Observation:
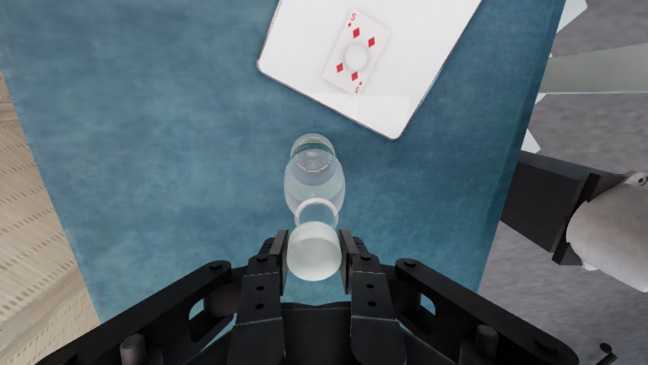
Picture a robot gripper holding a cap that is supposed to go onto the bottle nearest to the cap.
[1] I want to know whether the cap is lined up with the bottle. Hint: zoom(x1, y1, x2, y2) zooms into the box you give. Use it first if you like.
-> zoom(280, 190, 380, 290)
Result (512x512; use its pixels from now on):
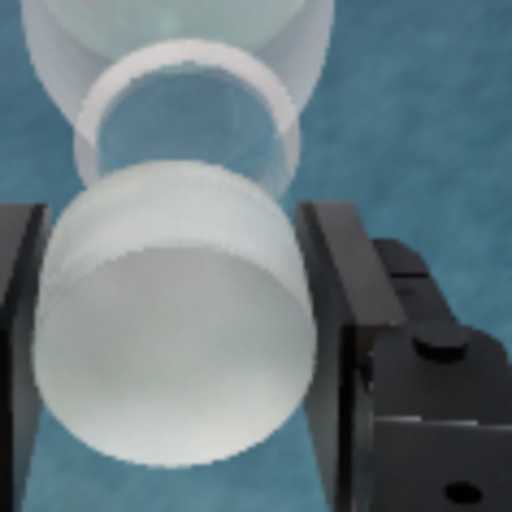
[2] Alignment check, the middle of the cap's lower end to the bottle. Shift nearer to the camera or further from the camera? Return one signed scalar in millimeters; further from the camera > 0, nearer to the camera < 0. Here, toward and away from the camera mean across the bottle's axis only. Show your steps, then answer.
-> Leading end at [172, 266], bottle at [191, 210]
Gap along the axis ≈ 6.8 mm
Pushed straight on, it lands at [171, 236]
Its miss has a component of 25.1 px further from the camera
Scale that way ≈ 6.95 px/mm
Offset = 25.1 / 6.95 = 3.6 mm
Answer: -3.6
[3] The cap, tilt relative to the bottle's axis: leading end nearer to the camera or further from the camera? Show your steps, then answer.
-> Leading end at [172, 266]
10 mm back along its center line: [174, 322]
If it were straight, that would be at [173, 316]
The difference has a component of 5.5 px further from the camera
At about 7.47 px/mm, that's 5.5 / 7.47 = 0.7 mm
Its tail end leans asin(0.7 / 10) = 4° that way, so its leading end points nearer to the camera
Answer: nearer
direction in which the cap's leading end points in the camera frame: [-0.06, -0.40, 0.91]
